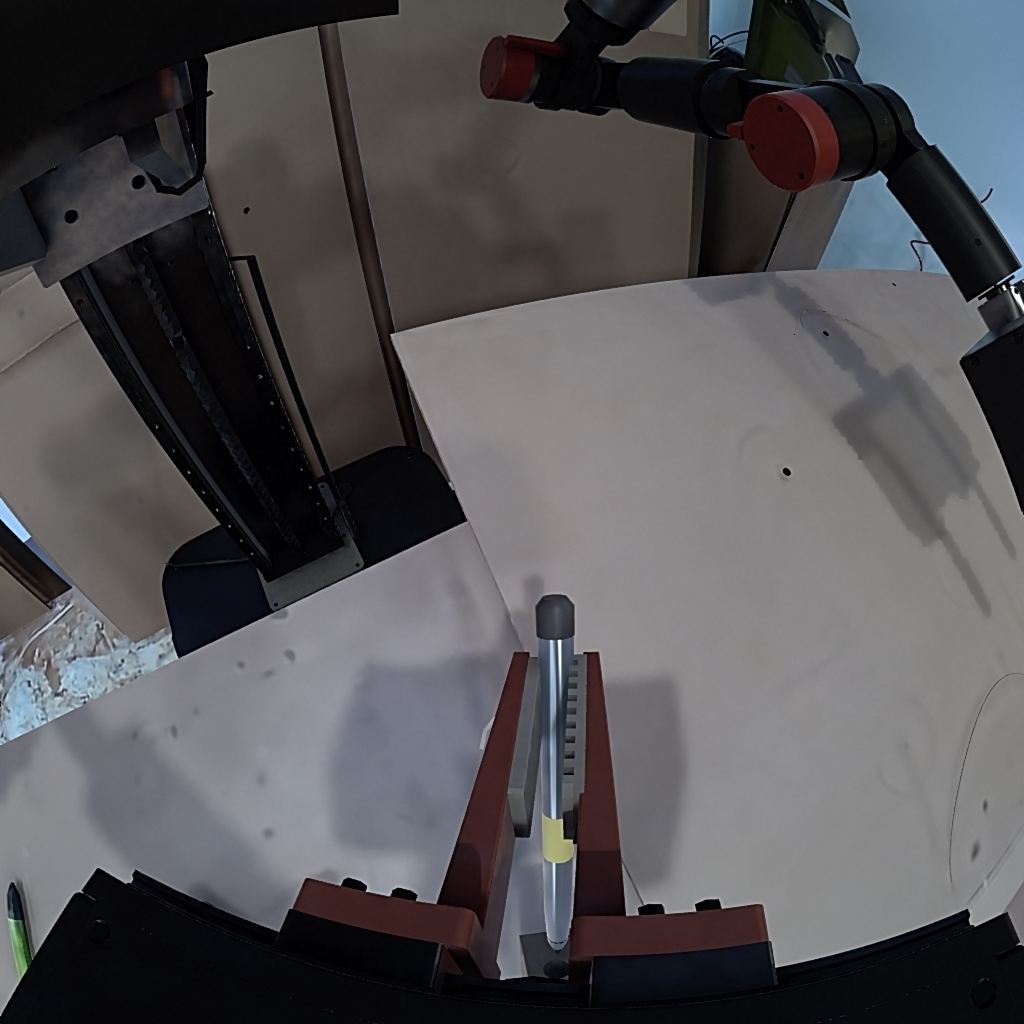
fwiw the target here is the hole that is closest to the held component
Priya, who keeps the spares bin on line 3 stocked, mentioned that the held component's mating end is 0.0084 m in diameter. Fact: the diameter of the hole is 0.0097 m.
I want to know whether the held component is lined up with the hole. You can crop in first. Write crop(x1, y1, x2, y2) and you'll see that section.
crop(510, 890, 620, 1000)
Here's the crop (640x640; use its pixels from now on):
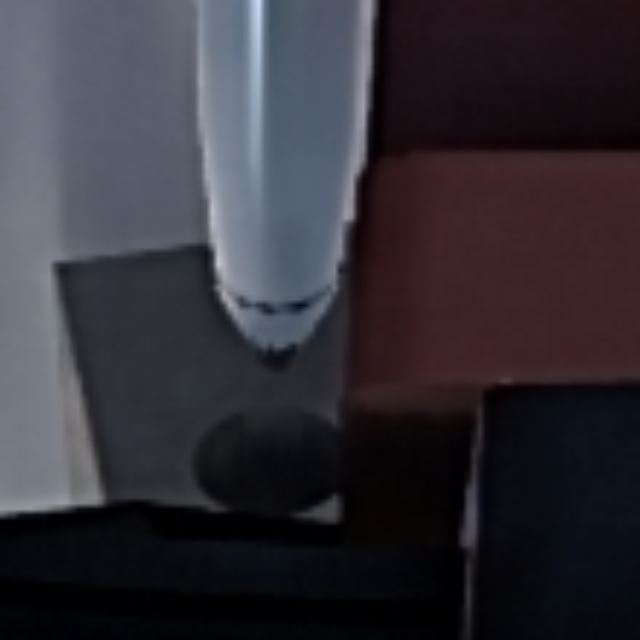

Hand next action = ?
Tilt the held component's rear end 4.7 degrees away from the camera, pivoting on its leading end. Then slide it straight in.

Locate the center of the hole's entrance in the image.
(272, 461)

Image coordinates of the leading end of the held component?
(276, 358)

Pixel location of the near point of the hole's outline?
(273, 518)

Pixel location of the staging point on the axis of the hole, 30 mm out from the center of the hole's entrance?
(266, 156)

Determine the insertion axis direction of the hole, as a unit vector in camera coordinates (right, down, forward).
[0.05, 1.00, 0.00]

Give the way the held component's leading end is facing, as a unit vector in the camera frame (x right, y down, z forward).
[0.04, 1.00, 0.08]

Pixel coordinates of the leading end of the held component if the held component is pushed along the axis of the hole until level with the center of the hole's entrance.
(278, 462)
